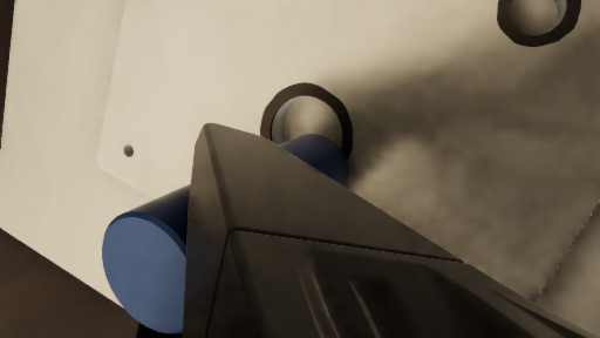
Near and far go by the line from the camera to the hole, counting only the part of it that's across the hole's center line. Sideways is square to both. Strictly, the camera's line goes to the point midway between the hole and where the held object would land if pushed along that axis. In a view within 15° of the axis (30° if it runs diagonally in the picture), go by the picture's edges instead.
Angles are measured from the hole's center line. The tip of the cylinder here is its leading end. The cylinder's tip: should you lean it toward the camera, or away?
away
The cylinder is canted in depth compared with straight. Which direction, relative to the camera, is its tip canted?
Toward the camera
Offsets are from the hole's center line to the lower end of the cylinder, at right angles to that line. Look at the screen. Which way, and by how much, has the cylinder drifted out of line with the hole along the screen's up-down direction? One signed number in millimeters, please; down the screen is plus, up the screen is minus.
+8 mm
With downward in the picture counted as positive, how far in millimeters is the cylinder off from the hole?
+8 mm
